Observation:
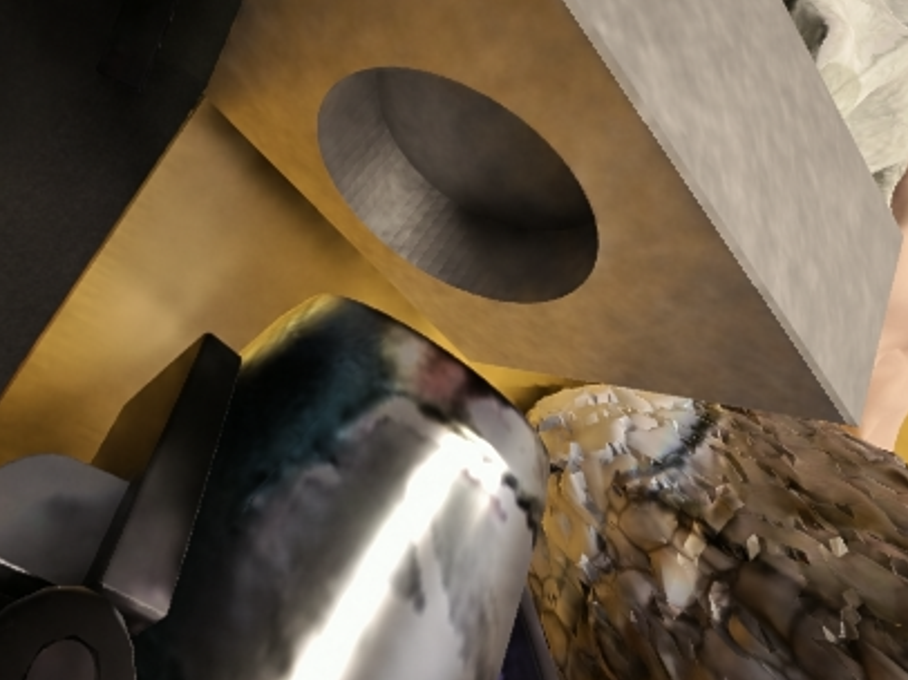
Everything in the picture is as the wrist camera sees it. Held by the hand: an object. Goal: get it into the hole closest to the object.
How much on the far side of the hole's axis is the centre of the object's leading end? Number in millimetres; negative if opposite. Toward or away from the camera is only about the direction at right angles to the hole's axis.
7.9
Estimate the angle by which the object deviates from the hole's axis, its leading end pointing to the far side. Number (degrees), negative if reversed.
-1
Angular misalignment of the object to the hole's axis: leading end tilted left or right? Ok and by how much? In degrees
0°
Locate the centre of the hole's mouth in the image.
(437, 204)
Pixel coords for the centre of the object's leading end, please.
(420, 376)
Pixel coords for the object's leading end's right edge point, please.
(537, 462)
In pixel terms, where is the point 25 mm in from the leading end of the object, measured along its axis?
(351, 482)
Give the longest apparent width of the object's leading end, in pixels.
287
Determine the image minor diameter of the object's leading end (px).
65
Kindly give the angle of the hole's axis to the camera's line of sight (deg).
58
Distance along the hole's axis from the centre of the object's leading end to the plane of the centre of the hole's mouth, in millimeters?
32.8 mm
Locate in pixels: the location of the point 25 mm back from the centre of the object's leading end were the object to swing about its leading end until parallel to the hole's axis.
(351, 483)
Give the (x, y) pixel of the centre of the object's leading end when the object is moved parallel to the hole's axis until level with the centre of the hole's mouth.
(494, 262)
